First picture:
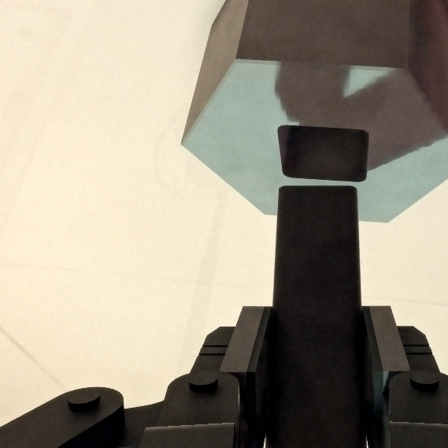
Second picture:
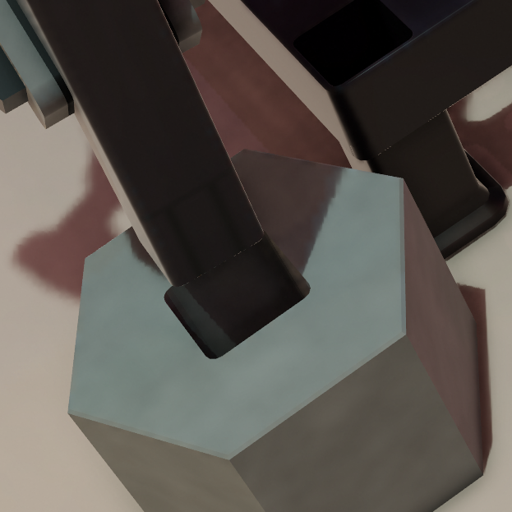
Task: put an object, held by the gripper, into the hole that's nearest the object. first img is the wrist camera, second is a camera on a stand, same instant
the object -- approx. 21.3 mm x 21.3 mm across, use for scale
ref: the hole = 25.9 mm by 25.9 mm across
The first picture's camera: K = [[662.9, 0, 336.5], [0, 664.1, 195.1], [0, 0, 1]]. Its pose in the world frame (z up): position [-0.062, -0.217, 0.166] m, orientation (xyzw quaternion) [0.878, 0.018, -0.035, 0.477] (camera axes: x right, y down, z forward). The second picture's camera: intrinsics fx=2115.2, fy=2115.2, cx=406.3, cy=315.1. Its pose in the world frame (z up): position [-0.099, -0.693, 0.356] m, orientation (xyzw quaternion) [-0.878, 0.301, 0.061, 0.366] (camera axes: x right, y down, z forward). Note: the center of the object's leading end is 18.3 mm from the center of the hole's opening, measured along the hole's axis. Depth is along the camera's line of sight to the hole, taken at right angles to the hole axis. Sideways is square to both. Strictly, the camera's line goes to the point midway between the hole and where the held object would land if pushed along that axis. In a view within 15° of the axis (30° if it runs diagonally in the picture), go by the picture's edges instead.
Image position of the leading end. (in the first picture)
(318, 207)
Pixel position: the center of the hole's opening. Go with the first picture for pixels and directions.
(323, 155)
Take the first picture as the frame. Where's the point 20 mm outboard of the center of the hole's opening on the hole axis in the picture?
(317, 213)
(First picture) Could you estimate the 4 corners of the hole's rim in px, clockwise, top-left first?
(276, 124), (369, 129), (366, 182), (283, 177)
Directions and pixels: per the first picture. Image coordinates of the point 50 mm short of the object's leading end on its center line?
(316, 383)
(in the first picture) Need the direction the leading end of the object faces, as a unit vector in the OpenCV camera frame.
[-0.01, -0.81, 0.59]
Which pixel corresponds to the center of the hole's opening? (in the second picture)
(236, 292)
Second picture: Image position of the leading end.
(201, 237)
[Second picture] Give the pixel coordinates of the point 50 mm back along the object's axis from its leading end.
(109, 47)
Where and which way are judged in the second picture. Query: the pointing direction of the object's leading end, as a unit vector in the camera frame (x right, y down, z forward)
[0.28, 0.68, 0.67]
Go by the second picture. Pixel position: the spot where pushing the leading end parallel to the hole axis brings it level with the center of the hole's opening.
(236, 292)
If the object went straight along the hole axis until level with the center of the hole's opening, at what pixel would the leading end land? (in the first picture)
(323, 155)
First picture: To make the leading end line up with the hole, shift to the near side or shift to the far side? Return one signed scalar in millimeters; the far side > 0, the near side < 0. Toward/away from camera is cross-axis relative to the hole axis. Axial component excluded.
-0.1
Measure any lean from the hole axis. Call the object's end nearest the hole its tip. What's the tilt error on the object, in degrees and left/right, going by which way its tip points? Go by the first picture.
5° left
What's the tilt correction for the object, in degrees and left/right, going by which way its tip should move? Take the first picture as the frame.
5° right
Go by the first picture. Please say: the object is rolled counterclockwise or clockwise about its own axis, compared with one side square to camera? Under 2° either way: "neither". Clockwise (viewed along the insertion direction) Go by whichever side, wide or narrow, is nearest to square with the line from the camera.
neither
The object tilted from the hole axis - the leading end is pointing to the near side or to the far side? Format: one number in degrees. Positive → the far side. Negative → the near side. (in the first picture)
+4
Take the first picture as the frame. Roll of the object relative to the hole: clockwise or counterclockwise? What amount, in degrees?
clockwise, 1°
